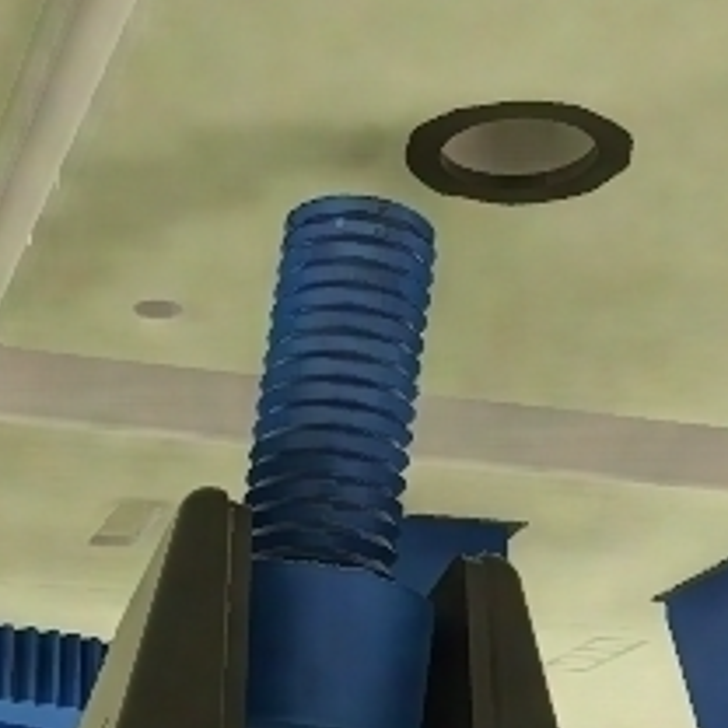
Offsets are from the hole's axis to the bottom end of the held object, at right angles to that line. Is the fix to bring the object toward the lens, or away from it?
Away from the lens, 3.9 mm.
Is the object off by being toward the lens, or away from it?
Toward the lens, 3.9 mm.
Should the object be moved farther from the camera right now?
Yes
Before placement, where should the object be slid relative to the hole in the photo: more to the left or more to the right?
It should be slid more to the right.
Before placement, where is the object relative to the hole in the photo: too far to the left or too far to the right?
It's too far to the left.
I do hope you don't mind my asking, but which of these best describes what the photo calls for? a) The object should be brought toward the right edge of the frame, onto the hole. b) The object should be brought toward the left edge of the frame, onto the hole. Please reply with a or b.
a
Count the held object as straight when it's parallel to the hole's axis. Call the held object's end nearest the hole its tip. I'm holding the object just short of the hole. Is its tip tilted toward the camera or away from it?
Away from the camera.
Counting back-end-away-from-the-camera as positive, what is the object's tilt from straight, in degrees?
-2 degrees
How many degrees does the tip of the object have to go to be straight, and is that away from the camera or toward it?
2°, toward the camera
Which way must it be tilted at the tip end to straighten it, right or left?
left
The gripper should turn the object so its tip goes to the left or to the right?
So the tip goes to the left.
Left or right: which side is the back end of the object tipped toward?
Left
